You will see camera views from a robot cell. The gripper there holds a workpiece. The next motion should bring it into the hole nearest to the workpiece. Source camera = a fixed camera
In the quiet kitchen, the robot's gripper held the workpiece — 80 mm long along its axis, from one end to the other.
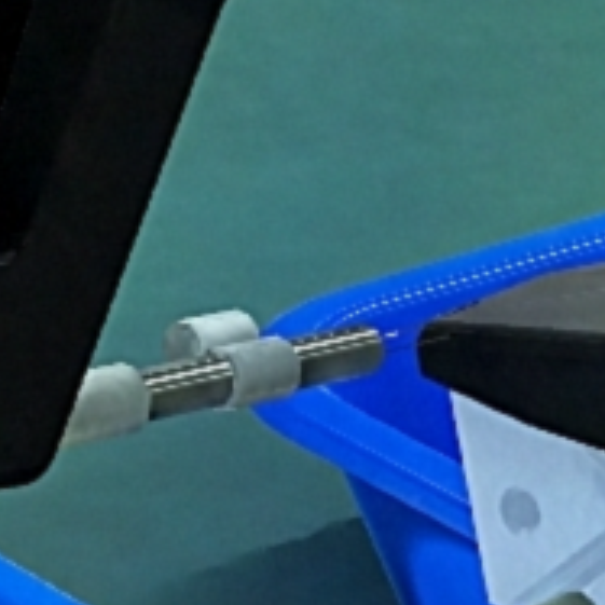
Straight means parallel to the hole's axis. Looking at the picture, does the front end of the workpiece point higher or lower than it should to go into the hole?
lower

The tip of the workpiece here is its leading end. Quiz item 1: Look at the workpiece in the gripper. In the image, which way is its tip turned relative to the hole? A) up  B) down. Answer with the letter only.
B

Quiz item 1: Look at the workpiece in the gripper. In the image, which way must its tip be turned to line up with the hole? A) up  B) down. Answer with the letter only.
A

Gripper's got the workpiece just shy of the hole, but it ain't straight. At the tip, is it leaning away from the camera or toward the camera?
Away

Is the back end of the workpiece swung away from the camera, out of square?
No

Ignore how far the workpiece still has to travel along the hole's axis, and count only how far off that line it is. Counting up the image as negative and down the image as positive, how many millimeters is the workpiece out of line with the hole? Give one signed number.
-13.4 mm

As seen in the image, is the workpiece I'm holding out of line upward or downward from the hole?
upward
